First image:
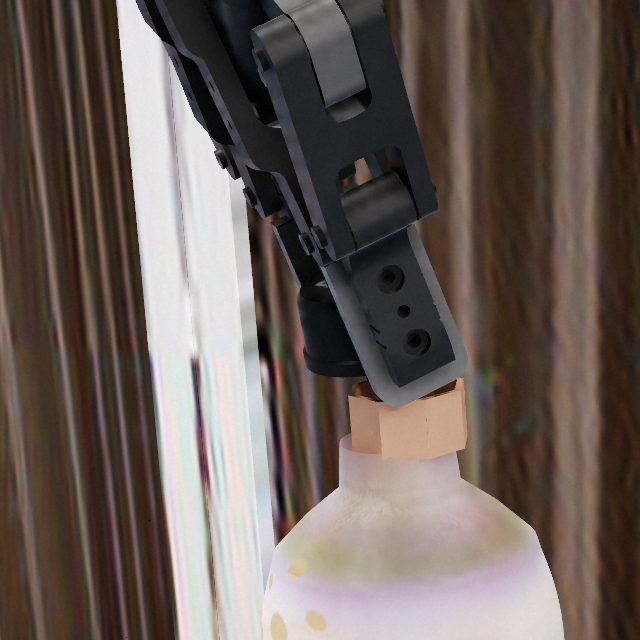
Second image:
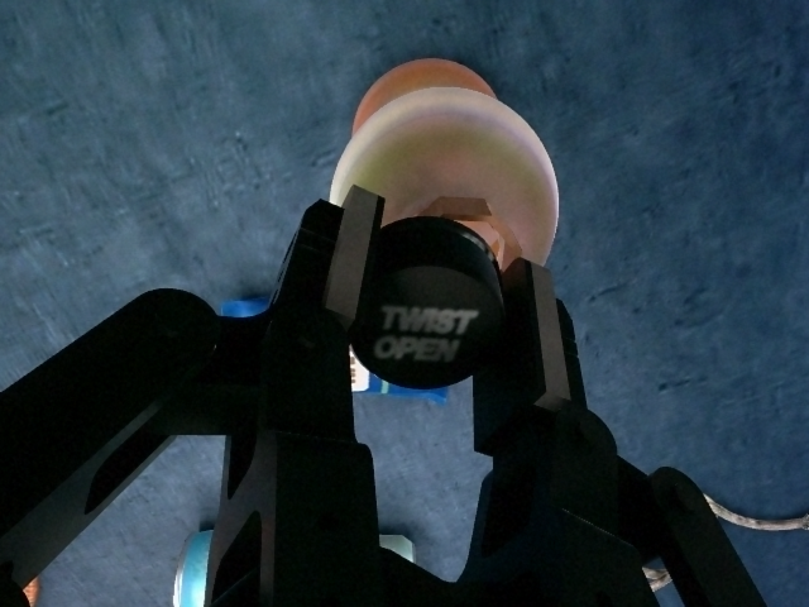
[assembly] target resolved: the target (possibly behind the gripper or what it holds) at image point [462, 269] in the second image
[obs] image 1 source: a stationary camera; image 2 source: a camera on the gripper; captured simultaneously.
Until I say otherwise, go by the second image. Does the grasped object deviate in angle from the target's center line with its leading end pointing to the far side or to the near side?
near side
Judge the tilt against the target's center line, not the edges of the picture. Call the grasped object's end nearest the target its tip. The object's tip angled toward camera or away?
toward
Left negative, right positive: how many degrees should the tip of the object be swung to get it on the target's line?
-2°
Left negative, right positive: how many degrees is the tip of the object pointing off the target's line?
2°
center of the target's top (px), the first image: [406, 386]
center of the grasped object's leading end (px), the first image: [375, 350]
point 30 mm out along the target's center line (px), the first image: [397, 257]
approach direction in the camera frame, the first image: [0.07, 0.97, 0.21]
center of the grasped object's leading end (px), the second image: [423, 285]
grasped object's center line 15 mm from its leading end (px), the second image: [426, 326]
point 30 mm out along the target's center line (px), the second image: [478, 331]
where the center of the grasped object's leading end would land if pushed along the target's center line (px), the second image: [422, 272]
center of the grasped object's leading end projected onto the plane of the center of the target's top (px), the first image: [377, 382]
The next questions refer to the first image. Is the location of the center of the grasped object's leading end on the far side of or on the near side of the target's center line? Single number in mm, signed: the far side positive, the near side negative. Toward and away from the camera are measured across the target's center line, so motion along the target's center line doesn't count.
6
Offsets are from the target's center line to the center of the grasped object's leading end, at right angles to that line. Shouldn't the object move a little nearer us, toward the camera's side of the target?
Yes
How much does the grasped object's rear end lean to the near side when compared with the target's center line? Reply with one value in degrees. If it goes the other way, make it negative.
6
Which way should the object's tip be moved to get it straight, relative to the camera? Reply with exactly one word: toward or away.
toward
